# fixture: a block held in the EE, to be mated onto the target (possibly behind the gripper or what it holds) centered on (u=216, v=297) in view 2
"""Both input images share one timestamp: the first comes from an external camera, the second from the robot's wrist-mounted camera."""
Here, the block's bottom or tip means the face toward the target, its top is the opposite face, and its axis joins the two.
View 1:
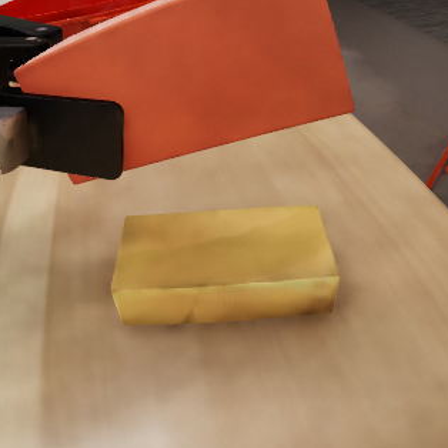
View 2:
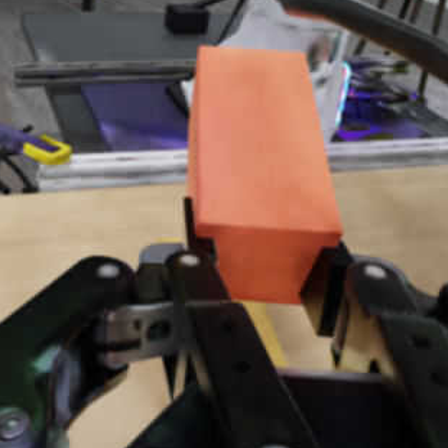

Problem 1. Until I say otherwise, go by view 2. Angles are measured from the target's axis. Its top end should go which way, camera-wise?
Away from the camera.
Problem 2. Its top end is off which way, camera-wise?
Toward the camera.
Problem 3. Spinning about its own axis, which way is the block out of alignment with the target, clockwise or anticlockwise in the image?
It's out clockwise.
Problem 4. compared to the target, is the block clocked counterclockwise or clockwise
clockwise
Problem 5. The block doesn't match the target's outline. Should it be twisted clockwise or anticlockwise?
anticlockwise
